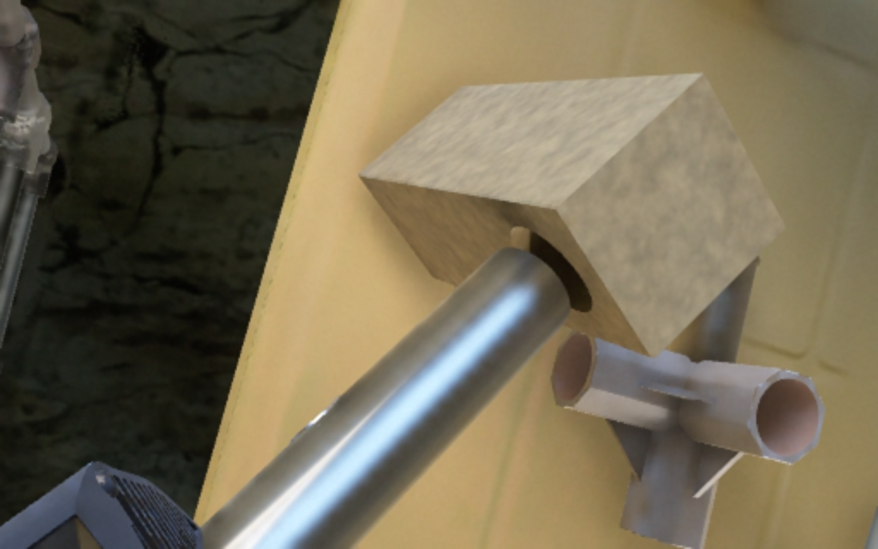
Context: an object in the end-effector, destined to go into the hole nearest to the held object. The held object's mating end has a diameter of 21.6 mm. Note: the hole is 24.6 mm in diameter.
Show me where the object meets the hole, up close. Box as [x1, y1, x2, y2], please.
[280, 129, 700, 549]
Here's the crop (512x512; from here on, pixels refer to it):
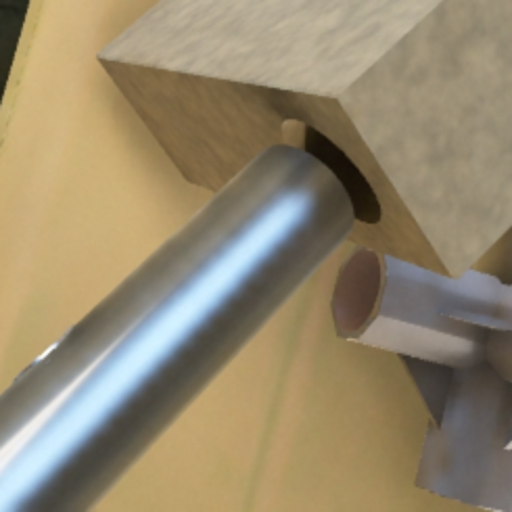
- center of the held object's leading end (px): [304, 193]
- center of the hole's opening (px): [330, 172]
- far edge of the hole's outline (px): [315, 186]
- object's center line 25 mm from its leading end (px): [218, 280]
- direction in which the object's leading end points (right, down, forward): [0.63, -0.57, 0.53]
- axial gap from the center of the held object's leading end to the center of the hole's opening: 6.3 mm
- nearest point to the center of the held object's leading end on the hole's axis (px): [305, 195]
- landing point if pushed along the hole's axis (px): [329, 170]

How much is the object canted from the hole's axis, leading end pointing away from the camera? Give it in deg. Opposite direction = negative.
18.6

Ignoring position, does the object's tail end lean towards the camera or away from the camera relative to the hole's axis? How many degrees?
18.6° towards
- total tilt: 18.7°
